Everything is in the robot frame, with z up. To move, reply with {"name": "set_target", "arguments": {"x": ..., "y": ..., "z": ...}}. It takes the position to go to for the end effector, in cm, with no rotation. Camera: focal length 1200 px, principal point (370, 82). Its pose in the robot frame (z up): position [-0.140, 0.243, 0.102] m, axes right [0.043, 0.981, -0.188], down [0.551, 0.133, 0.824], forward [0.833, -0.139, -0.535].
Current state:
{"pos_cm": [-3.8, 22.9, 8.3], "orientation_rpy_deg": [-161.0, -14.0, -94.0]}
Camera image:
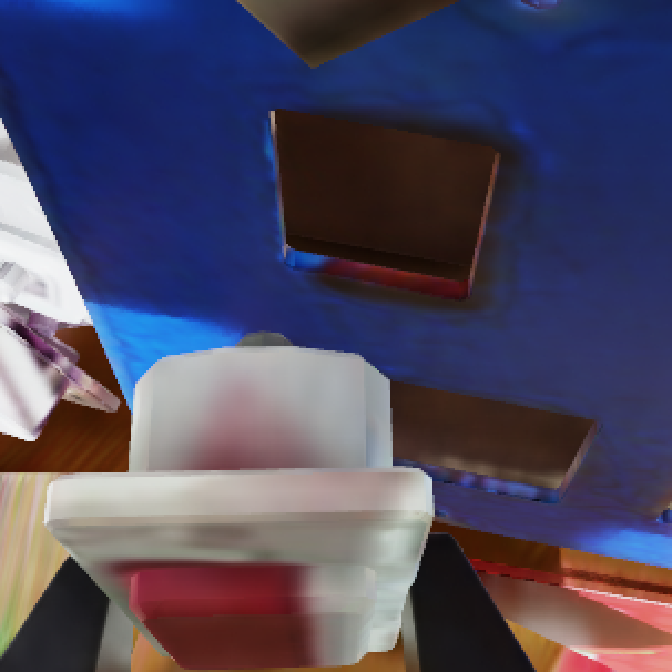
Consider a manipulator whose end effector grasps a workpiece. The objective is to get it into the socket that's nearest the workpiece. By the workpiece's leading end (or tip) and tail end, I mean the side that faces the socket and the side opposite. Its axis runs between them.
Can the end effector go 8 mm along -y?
{"name": "set_target", "arguments": {"x": -3.8, "y": 22.1, "z": 8.3}}
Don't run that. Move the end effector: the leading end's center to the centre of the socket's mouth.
{"name": "set_target", "arguments": {"x": -3.5, "y": 23.5, "z": 6.5}}
